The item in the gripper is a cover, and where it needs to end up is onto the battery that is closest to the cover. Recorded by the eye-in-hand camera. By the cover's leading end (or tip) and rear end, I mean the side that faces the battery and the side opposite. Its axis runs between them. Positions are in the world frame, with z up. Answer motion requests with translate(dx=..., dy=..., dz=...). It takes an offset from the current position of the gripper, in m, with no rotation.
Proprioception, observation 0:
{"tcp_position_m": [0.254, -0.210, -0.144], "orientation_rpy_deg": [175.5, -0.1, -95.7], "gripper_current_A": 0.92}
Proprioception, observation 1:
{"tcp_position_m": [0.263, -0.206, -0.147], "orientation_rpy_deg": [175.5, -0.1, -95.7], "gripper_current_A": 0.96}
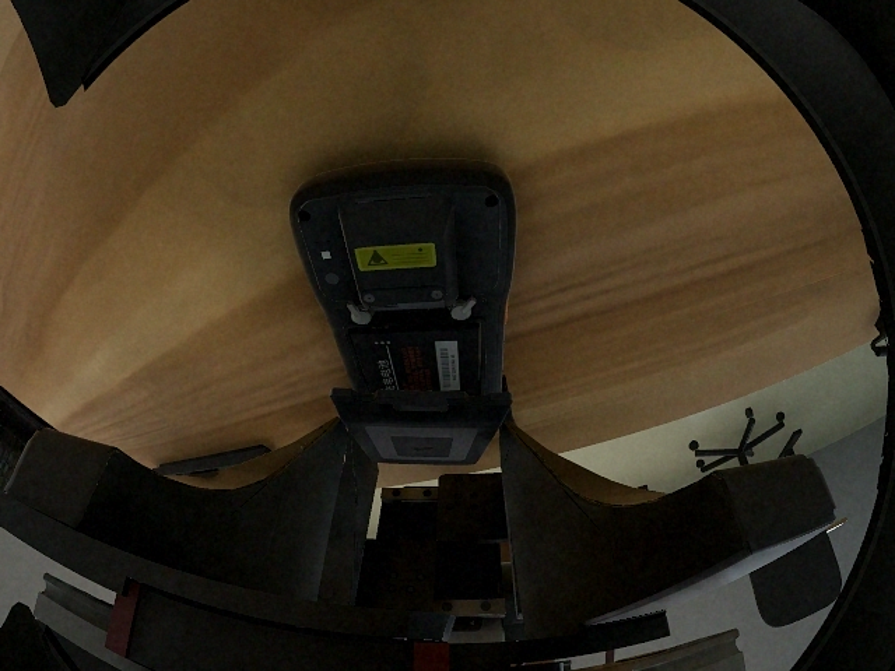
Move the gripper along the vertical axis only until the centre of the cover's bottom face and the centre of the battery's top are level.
translate(dx=0.000, dy=0.000, dz=-0.018)
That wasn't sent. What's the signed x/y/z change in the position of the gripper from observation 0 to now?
[0.009, 0.004, -0.003]
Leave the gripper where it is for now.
translate(dx=0.000, dy=0.000, dz=0.000)
